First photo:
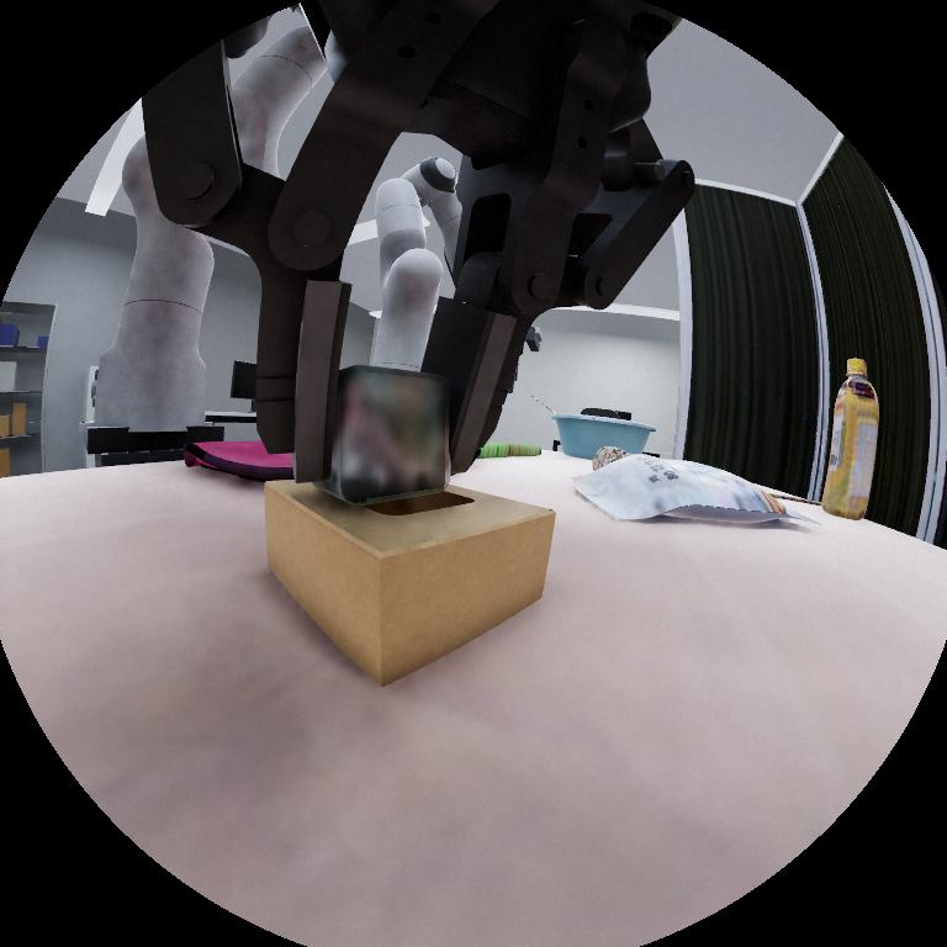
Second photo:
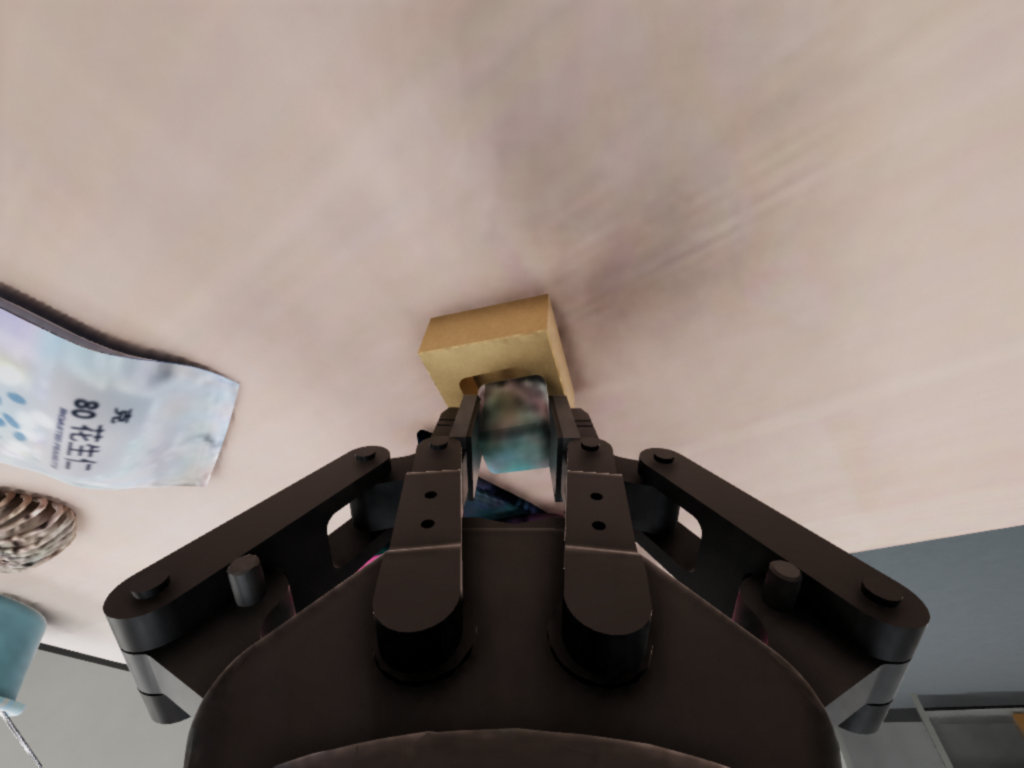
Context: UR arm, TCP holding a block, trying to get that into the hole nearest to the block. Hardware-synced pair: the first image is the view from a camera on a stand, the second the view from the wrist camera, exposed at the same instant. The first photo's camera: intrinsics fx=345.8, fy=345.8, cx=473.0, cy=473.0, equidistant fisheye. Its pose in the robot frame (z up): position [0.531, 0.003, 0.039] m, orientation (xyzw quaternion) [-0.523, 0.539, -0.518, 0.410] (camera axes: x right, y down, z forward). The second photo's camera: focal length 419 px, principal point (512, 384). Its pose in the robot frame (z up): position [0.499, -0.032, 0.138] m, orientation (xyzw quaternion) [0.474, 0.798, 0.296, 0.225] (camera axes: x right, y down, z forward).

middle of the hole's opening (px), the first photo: (399, 494)
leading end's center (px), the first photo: (377, 490)
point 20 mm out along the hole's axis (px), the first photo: (406, 407)
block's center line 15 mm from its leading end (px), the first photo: (377, 422)
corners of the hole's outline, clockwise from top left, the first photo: (318, 485), (406, 480), (486, 502), (388, 517)
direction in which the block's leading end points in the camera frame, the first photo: [-0.03, 0.99, 0.14]
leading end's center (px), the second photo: (516, 399)
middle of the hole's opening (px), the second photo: (500, 398)
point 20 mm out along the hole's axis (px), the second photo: (495, 438)
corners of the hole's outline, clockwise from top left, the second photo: (454, 377), (525, 365), (544, 419), (479, 427)
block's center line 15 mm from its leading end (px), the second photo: (515, 429)
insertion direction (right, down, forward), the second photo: [0.08, -0.69, 0.72]
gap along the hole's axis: 1 mm
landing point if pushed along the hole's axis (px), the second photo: (516, 397)
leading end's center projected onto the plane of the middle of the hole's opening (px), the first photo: (376, 496)

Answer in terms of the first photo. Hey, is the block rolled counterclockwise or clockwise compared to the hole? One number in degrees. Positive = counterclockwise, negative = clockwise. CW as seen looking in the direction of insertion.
-5.3

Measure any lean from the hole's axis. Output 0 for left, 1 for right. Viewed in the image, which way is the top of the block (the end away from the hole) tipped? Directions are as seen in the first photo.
0

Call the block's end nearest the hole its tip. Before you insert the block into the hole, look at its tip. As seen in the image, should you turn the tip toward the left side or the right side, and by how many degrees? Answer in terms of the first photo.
The left side, 4.1 degrees

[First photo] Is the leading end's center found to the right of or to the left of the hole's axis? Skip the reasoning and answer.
left

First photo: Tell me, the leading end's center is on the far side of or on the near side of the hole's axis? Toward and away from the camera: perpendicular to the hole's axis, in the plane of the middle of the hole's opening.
near side

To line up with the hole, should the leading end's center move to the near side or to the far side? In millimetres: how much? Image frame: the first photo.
4 mm to the far side

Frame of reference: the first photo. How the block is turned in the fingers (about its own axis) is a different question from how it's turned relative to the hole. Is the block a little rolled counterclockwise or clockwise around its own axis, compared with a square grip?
counterclockwise
